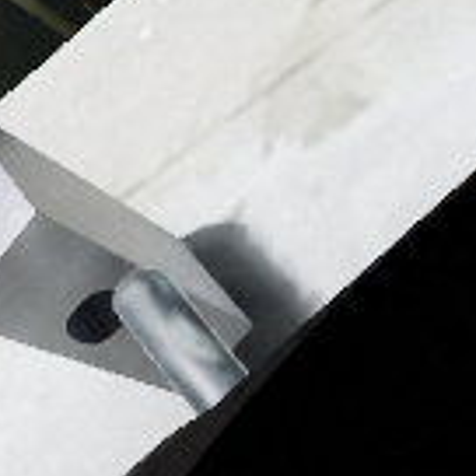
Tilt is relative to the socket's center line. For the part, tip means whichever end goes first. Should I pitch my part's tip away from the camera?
Yes.
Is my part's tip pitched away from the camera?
No.
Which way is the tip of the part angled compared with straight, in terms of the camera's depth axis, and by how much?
Toward the camera, 14°
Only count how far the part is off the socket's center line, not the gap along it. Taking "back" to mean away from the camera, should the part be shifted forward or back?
back
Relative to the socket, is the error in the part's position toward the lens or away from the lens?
Toward the lens
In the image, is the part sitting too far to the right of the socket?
Yes
